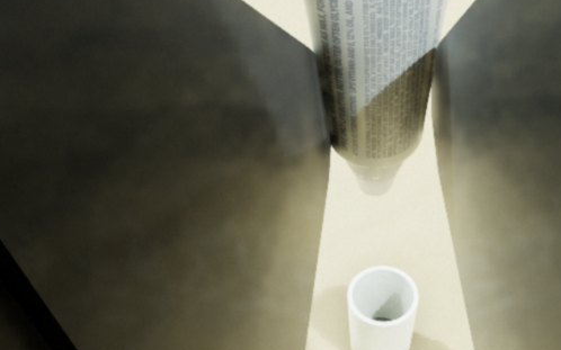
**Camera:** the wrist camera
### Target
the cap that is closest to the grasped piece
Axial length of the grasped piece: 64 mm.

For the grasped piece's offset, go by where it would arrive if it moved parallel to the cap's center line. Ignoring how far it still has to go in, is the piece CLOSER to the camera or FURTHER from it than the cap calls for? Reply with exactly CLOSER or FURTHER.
FURTHER

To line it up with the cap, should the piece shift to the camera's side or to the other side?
the camera's side

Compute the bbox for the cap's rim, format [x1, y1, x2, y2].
[352, 270, 413, 321]

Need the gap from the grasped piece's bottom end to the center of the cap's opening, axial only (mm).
31 mm

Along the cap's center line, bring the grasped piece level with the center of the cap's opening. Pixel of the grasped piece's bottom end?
(369, 282)

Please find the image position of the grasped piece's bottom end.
(374, 181)

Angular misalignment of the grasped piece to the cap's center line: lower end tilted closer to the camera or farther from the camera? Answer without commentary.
Farther

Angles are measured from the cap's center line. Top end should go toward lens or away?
away
